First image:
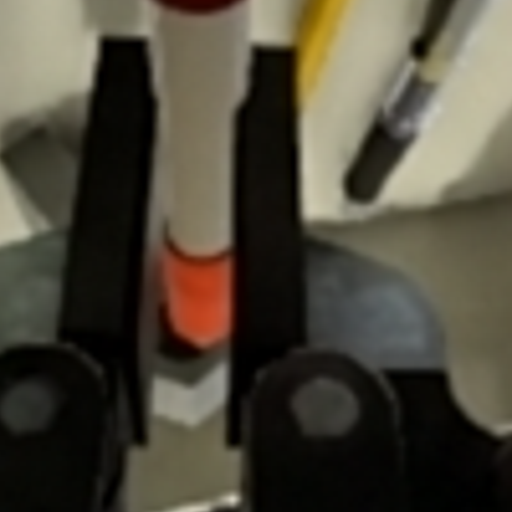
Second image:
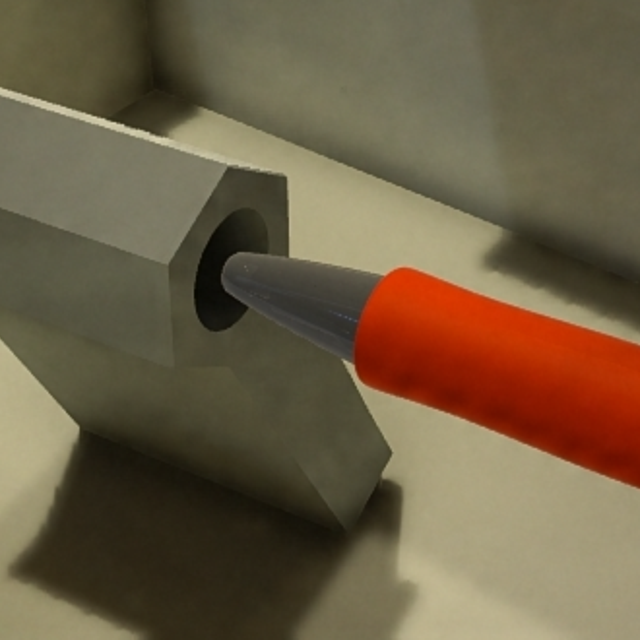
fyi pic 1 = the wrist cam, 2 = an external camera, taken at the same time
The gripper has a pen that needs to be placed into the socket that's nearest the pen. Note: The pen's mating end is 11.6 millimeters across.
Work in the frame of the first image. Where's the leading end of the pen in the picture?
(203, 336)
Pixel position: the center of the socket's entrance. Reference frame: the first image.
(181, 329)
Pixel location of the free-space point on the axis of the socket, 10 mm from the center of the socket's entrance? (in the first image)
(180, 315)
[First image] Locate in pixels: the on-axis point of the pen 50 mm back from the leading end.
(203, 241)
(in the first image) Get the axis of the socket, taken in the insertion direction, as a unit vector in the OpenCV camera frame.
[-0.05, 0.33, 0.94]
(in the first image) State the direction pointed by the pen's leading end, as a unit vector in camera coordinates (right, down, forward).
[-0.05, 0.34, 0.94]
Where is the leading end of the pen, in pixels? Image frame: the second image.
(231, 271)
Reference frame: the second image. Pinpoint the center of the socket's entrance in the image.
(232, 270)
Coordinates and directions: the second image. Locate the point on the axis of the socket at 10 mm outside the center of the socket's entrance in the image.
(317, 298)
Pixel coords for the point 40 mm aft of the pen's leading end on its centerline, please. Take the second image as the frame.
(609, 405)
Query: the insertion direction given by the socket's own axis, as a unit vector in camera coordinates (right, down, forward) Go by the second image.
[-0.84, -0.26, 0.47]
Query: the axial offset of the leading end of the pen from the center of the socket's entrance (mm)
2.8 mm
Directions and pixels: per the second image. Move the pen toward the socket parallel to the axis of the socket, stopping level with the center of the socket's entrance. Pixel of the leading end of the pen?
(208, 263)
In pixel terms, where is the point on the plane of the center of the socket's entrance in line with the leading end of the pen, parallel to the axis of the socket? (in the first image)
(203, 340)
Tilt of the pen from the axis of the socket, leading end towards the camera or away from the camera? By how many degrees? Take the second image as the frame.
towards, 1°
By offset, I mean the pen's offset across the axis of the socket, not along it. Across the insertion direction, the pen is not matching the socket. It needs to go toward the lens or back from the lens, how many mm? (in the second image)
Back from the lens, 4.7 mm.
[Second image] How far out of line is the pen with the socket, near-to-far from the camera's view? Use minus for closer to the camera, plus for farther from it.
-4.7 mm
